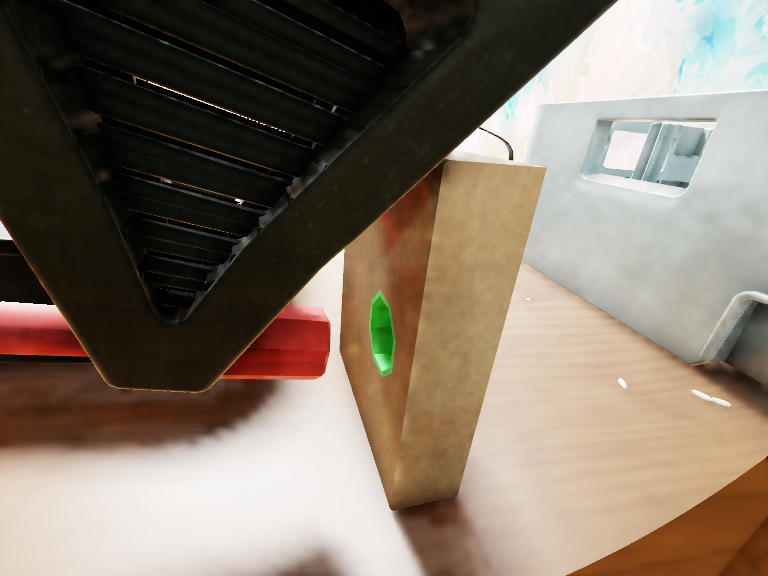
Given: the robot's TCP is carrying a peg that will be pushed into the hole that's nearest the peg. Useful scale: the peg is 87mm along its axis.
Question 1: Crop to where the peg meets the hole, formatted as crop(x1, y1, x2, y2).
crop(230, 230, 430, 430)
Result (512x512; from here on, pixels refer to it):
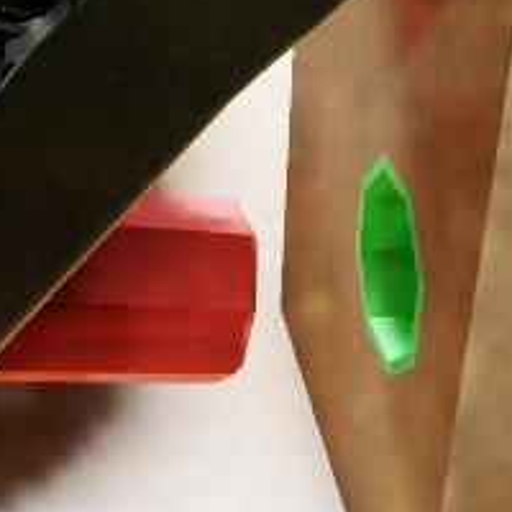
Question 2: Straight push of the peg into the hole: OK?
Not yet. Tilt the peg's back end 8 degrees down in the image and 6 degrees farther from the camera, pivoting on its leading end. Move the peg 1.1 mm up in the image and 1.8 mm farther from the camera. Then push it straight in.
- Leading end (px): (237, 291)
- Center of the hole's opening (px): (386, 265)
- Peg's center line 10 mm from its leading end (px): (110, 285)
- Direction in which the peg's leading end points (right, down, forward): [0.92, 0.11, 0.38]
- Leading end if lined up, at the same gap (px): (233, 278)
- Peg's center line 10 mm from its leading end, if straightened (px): (109, 302)
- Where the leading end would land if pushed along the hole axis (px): (393, 277)
